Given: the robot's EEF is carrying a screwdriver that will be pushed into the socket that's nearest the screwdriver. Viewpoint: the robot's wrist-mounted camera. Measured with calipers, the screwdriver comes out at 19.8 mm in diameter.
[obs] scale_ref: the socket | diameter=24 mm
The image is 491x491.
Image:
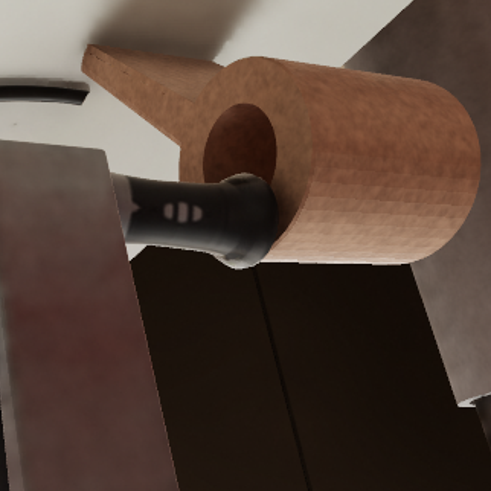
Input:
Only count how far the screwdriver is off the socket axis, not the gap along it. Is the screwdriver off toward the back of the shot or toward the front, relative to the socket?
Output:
Toward the front
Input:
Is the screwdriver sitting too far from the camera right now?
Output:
No
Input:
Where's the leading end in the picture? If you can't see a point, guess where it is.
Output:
(251, 221)
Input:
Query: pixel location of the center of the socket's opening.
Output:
(237, 159)
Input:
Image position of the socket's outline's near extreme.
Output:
(276, 159)
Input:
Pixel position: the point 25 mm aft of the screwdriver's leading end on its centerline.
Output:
(147, 211)
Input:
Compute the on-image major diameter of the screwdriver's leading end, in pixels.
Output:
92 px
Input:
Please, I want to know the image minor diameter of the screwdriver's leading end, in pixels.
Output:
61 px
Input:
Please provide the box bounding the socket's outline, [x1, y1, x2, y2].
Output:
[202, 103, 276, 214]
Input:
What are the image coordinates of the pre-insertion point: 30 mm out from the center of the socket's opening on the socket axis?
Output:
(116, 149)
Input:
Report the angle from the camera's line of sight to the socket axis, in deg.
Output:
51°
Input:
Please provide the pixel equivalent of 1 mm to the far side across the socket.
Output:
3.0
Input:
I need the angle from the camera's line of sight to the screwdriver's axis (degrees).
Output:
51°
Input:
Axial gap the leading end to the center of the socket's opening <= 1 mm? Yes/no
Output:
Yes
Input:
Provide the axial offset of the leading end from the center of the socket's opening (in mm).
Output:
1 mm
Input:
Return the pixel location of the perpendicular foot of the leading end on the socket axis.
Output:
(234, 159)
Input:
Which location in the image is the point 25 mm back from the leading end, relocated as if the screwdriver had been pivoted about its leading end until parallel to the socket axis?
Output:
(148, 217)
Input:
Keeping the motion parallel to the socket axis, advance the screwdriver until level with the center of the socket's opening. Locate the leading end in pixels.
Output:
(254, 222)
